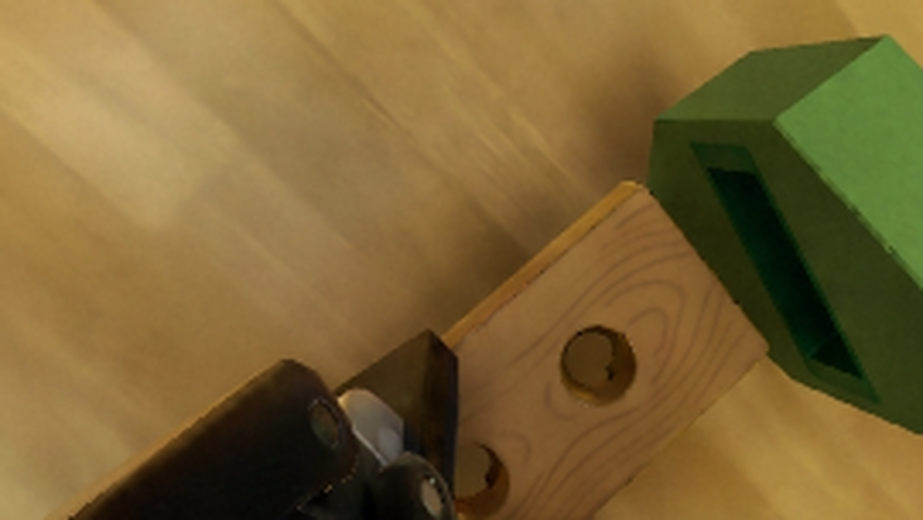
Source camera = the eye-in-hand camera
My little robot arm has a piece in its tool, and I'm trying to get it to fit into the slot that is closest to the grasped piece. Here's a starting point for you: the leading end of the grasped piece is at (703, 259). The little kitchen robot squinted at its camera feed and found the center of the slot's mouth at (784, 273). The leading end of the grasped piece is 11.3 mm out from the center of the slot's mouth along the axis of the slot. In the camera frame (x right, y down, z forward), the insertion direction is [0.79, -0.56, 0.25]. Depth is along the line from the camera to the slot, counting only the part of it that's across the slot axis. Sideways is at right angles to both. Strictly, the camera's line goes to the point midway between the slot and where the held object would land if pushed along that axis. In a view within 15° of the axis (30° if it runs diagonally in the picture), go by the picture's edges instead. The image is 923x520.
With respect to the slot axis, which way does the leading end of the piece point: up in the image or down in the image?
up
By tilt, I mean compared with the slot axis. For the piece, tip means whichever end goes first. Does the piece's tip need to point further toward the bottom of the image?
Yes
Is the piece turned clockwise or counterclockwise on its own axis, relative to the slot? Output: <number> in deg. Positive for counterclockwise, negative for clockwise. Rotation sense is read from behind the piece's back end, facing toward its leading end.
6
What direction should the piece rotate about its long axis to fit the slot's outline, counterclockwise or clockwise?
clockwise
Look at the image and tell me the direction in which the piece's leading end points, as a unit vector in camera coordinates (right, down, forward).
[0.75, -0.64, 0.16]
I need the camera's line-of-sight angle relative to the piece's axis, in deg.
75
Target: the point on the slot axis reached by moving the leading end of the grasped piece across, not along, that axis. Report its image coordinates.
(741, 307)
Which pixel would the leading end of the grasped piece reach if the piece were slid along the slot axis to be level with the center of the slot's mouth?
(747, 225)
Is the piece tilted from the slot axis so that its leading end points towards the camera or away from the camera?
towards
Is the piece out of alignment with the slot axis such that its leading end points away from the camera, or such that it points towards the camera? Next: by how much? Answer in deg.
6° towards
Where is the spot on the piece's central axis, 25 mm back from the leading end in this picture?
(604, 348)
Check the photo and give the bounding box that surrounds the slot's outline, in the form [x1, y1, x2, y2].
[706, 167, 863, 379]
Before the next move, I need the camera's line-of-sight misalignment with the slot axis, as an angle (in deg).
65
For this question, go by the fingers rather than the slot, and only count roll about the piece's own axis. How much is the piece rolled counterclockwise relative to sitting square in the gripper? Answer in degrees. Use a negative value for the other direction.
9
